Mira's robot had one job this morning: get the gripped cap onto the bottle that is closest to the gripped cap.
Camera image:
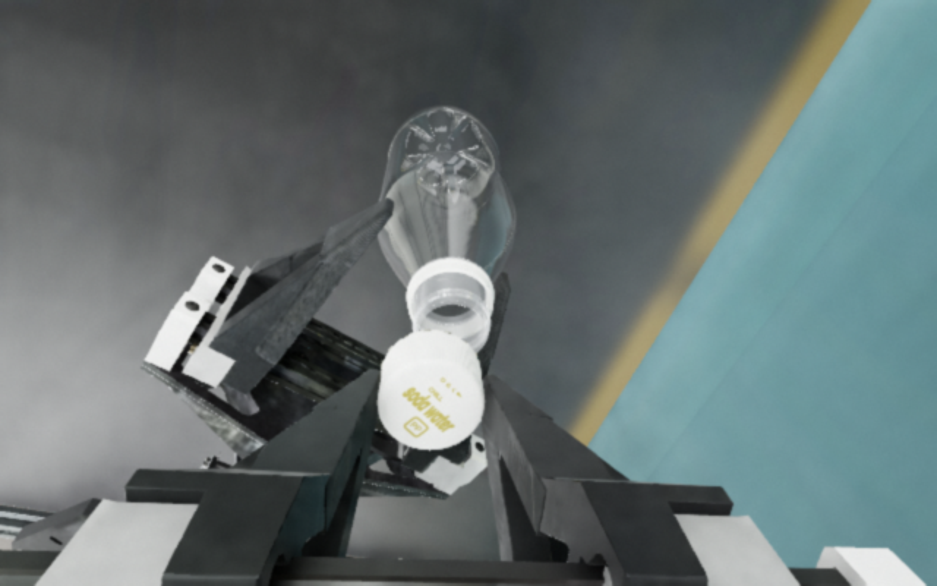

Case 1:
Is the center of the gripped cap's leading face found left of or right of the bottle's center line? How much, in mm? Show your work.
Leading end at (431, 373), bottle at (452, 332)
Gap along the axis ≈ 16.8 mm
Pushed straight on, it lands at (431, 340)
Its miss has a component of 20.9 px left
Scale that way ≈ 3.02 px/mm
Offset = 20.9 / 3.02 = 6.9 mm
So: Left, 6.9 mm
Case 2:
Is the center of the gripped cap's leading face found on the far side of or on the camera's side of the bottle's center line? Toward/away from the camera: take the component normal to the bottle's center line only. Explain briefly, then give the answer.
Leading end at (431, 373), bottle at (452, 332)
Gap along the axis ≈ 16.8 mm
Pushed straight on, it lands at (431, 340)
Its miss has a component of 7.9 px away from the camera
Scale that way ≈ 2.44 px/mm
Offset = 7.9 / 2.44 = 3.2 mm
So: Far side
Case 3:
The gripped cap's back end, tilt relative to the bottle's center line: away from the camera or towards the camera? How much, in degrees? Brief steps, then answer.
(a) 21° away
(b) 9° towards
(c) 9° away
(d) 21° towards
If it were straight, the gripped cap would be seen about 40° from end-on
It's seen about 31° from end-on
Its back end leans 40 - 31 = 9° towards the camera, so its leading end points away from the camera
So: b
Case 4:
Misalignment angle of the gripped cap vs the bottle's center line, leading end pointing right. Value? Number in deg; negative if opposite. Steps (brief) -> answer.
Leading end at (431, 373)
10 mm back along its center line: (431, 391)
If it were straight, that would be at (431, 396)
The difference has a component of 0.4 px right
At about 3.46 px/mm, that's 0.4 / 3.46 = 0.1 mm
Its back end leans asin(0.1 / 10) = 1° that way, so its leading end points left
So: -1
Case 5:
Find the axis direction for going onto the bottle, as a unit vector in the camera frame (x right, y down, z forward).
[-0.05, -0.53, 0.85]
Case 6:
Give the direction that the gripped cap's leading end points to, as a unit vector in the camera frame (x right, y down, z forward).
[-0.07, -0.38, 0.92]
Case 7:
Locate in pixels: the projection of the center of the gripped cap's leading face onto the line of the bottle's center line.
(453, 364)
